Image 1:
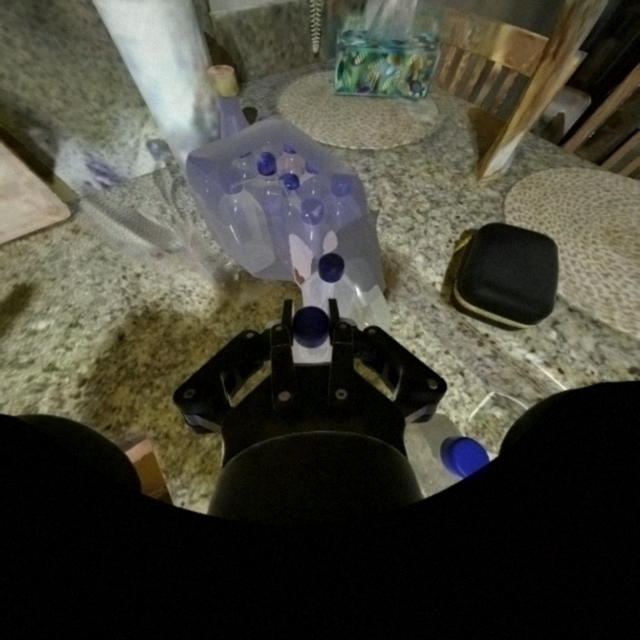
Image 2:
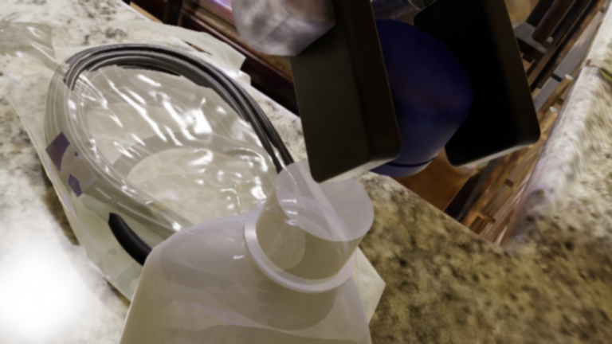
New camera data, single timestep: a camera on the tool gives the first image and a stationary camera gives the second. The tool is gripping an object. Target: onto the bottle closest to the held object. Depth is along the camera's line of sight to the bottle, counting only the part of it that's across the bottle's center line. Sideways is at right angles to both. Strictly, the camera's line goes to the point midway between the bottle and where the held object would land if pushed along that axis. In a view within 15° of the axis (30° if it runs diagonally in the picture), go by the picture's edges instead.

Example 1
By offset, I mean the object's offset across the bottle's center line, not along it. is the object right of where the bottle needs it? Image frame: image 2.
yes

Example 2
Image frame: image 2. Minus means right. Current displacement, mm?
-1.4 mm

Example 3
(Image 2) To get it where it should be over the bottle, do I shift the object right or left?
left

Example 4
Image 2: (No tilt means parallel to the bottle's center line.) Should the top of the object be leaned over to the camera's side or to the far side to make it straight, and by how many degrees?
To the far side, 3 degrees.

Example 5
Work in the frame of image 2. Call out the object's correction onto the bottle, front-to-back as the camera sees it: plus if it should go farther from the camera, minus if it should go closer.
-1.7 mm

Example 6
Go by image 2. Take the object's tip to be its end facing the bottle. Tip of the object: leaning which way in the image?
Left

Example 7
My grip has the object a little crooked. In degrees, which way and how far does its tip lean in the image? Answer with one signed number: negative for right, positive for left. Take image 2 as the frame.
3°
